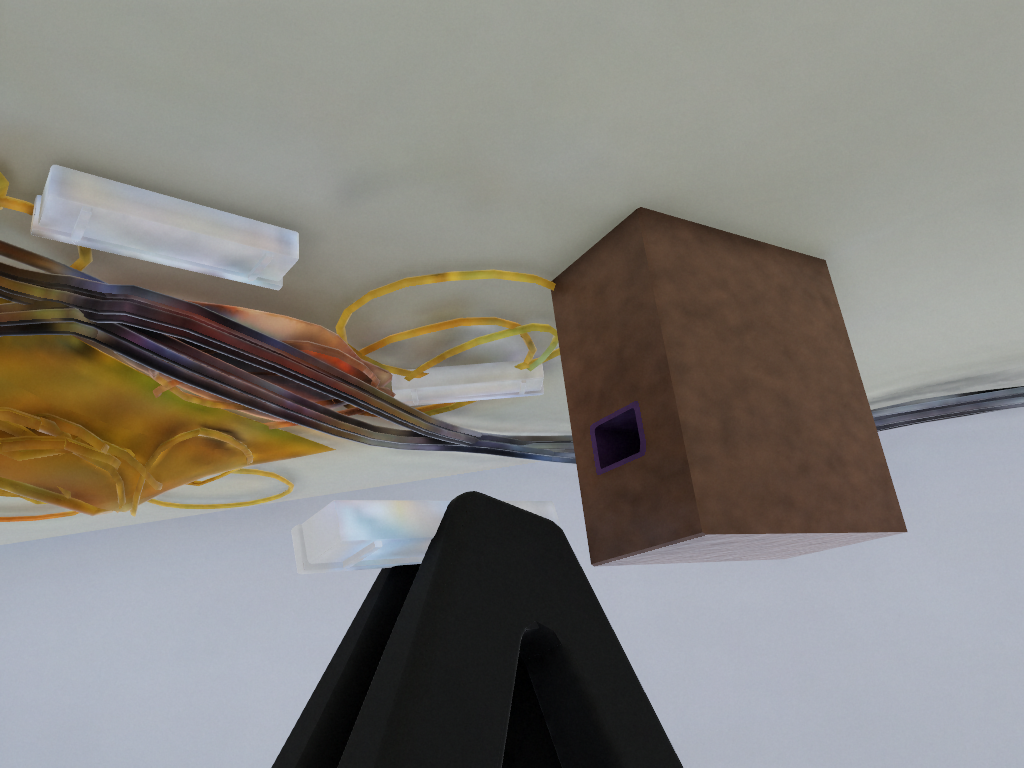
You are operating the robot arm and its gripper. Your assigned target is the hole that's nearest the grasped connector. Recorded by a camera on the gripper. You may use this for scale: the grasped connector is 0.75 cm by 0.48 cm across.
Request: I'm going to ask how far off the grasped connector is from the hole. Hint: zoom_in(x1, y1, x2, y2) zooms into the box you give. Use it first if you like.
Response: zoom_in(320, 308, 780, 768)
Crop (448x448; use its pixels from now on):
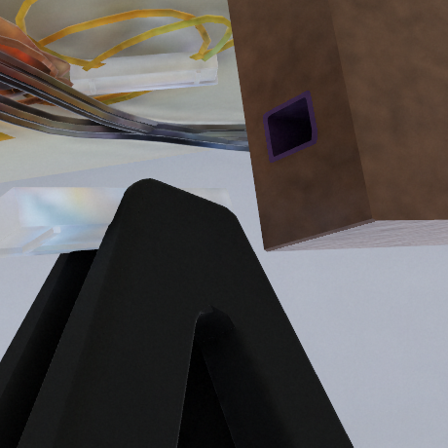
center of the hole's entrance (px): [289, 127]
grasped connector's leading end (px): [215, 215]
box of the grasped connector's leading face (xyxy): [192, 188, 238, 243]
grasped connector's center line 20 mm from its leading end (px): [90, 220]
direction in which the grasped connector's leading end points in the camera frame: [0.71, 0.11, 0.70]
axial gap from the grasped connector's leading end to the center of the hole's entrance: 10 mm
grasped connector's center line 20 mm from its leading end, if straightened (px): [69, 216]
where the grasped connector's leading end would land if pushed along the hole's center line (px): [280, 215]
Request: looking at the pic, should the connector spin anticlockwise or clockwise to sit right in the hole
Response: clockwise
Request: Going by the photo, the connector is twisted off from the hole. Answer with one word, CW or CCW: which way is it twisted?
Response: CCW
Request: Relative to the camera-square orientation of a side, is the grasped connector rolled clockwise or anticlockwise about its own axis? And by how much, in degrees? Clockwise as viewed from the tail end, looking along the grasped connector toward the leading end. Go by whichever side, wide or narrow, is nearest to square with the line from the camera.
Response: anticlockwise, 19 degrees
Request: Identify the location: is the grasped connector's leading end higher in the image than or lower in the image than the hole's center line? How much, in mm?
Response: lower, 12 mm
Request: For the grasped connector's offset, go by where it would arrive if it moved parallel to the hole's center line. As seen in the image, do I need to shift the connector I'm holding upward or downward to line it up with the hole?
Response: upward
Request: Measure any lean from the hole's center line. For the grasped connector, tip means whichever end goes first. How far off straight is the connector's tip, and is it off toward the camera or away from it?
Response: 14°, away from the camera
